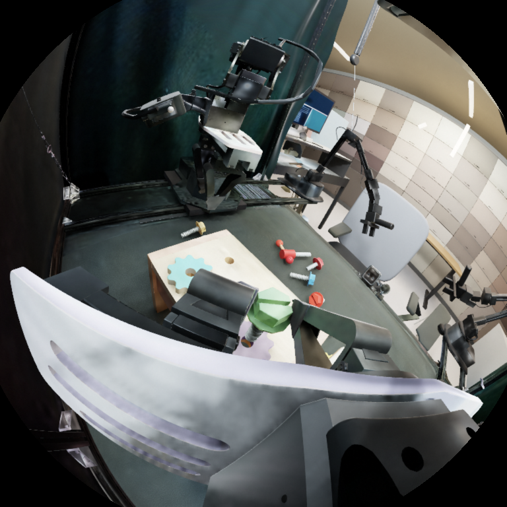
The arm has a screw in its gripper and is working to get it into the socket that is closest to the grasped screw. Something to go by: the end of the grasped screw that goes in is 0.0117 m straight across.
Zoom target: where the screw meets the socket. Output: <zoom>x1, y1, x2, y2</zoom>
<zoom>190, 270, 290, 370</zoom>
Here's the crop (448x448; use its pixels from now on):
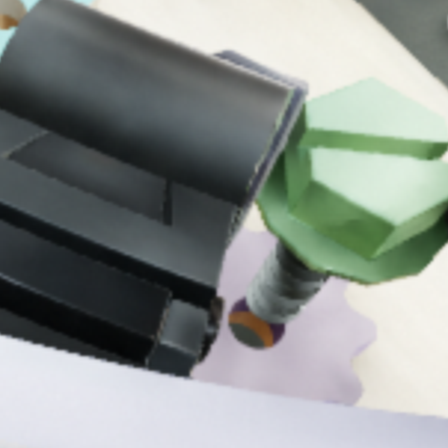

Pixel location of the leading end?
(269, 300)

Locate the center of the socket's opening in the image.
(257, 322)

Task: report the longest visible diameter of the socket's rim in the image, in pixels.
59

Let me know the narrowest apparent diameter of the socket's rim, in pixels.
51

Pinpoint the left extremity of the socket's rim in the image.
(228, 318)

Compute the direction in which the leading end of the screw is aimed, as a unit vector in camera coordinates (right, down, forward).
[-0.30, 0.72, 0.62]

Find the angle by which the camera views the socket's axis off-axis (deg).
27

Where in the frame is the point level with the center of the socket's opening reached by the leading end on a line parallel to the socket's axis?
(261, 311)

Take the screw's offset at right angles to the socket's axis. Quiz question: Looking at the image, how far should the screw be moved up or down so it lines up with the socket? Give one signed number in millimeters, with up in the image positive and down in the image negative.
-3 mm

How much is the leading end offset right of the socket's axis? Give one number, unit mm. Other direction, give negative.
1
